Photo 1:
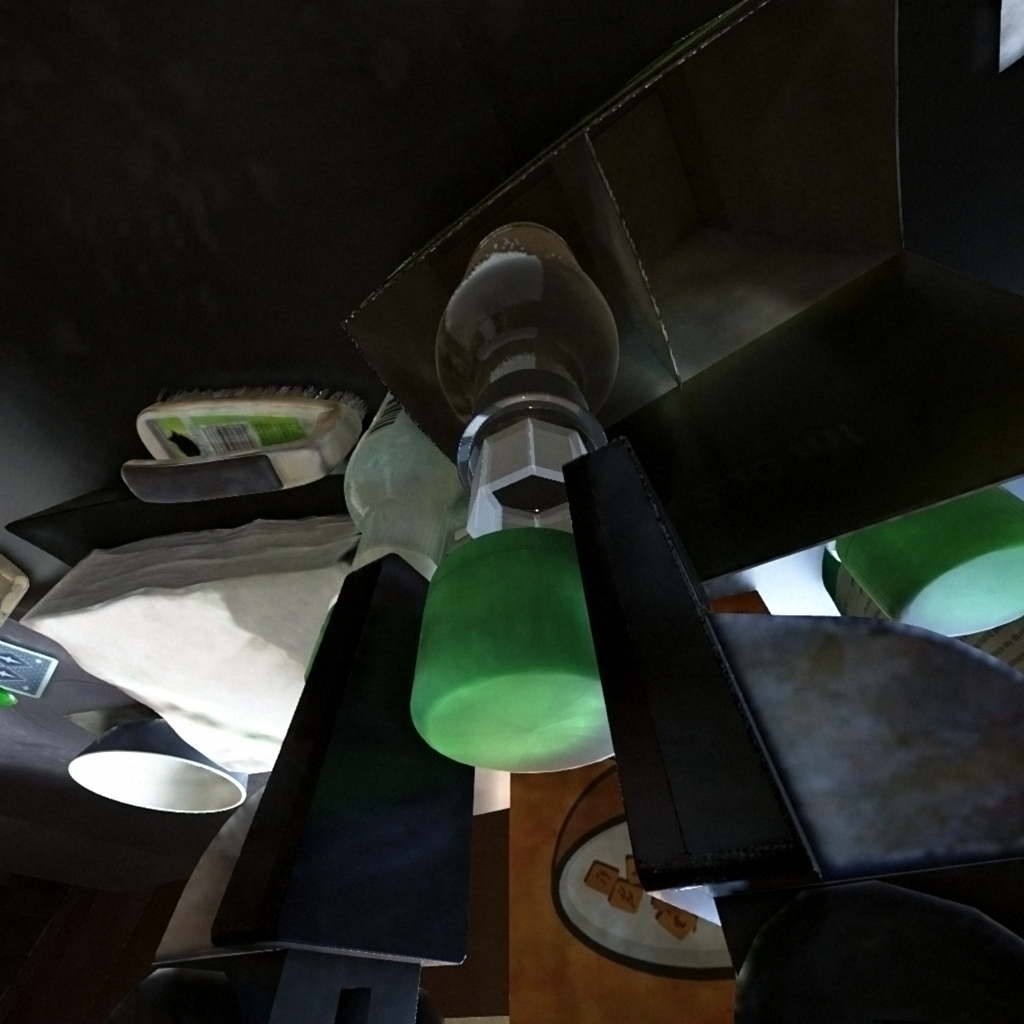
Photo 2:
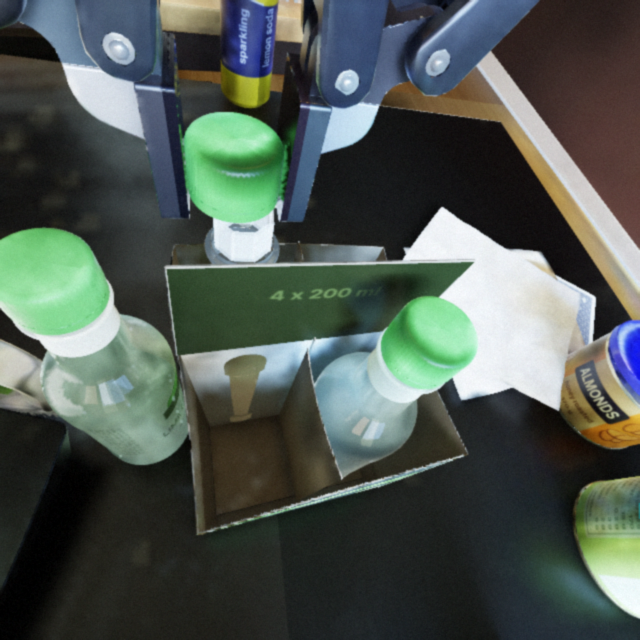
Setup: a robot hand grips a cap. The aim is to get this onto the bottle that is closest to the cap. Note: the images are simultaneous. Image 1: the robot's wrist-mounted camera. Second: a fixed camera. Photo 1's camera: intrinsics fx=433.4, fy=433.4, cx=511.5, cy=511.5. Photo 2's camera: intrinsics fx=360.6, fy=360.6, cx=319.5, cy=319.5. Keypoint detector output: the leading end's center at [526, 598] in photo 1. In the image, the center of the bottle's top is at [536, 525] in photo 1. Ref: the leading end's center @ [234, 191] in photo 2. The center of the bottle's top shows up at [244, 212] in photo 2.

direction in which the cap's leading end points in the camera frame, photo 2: [-0.22, 0.49, 0.84]

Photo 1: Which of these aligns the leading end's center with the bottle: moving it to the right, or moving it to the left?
right

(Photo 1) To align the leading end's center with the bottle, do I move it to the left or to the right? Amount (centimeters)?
0.2 cm right
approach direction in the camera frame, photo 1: [0.00, -0.63, 0.78]
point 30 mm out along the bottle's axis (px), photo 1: [551, 737]

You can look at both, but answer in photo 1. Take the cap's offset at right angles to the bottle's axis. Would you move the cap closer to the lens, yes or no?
Yes
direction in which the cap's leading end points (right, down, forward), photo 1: [-0.01, -0.63, 0.77]
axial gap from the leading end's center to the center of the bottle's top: 1.1 cm
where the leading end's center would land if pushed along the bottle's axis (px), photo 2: [233, 217]

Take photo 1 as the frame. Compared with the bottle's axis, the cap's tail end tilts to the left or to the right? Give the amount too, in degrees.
1° right

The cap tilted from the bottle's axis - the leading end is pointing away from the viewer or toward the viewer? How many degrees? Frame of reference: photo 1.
1° toward

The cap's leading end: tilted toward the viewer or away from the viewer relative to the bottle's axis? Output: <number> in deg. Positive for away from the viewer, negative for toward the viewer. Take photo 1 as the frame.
-1
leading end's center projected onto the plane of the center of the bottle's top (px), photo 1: [524, 544]
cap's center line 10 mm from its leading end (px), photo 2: [235, 162]
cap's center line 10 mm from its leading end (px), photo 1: [530, 667]

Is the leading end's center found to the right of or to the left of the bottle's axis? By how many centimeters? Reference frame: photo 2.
0.3 cm left

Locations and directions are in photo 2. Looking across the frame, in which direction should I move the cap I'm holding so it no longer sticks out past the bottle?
To the right.

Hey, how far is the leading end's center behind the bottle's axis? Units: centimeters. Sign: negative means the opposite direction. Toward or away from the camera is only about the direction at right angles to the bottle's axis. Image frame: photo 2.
-0.3

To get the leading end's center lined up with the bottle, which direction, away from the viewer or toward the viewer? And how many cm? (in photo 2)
0.3 cm away
